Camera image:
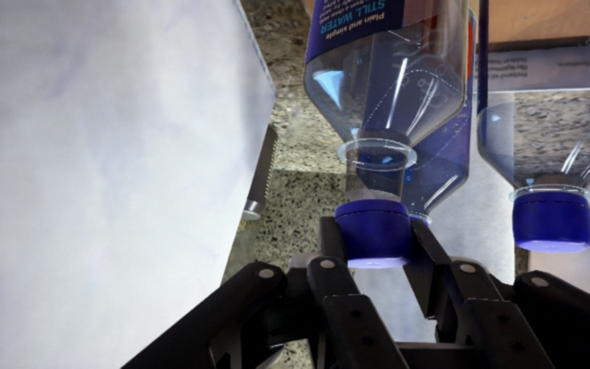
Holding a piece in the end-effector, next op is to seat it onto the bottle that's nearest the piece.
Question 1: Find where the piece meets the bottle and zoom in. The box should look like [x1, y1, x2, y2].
[330, 180, 440, 290]
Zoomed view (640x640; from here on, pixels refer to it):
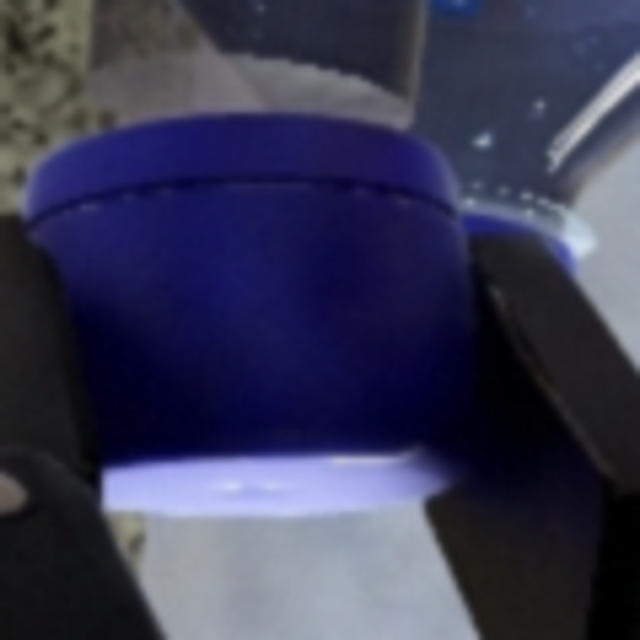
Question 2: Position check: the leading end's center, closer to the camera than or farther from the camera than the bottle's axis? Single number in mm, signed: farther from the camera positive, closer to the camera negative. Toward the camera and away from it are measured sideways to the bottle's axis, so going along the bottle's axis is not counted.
-1.5
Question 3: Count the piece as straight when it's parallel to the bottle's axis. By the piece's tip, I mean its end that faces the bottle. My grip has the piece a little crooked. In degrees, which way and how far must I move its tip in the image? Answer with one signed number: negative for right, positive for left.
-8°
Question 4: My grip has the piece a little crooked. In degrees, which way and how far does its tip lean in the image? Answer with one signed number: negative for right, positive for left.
8°
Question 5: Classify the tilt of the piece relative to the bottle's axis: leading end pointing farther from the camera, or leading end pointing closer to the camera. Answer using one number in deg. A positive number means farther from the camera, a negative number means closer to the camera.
1
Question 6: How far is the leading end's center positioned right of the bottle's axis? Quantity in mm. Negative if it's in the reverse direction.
-0.4
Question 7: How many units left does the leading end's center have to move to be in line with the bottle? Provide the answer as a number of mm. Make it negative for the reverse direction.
-0.4
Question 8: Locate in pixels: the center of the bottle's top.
(246, 105)
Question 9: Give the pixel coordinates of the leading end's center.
(234, 172)
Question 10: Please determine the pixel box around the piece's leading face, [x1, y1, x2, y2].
[22, 109, 450, 225]
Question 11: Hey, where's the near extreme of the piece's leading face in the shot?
(239, 109)
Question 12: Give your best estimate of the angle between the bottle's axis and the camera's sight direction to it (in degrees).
74
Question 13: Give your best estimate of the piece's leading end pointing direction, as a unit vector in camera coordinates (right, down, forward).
[0.01, -0.94, 0.33]
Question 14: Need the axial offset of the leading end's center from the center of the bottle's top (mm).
5.3
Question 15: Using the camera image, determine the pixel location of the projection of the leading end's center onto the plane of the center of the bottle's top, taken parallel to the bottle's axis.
(241, 98)
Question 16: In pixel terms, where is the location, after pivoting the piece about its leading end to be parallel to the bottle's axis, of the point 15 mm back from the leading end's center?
(213, 386)
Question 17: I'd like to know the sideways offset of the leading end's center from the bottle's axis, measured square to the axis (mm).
1.6
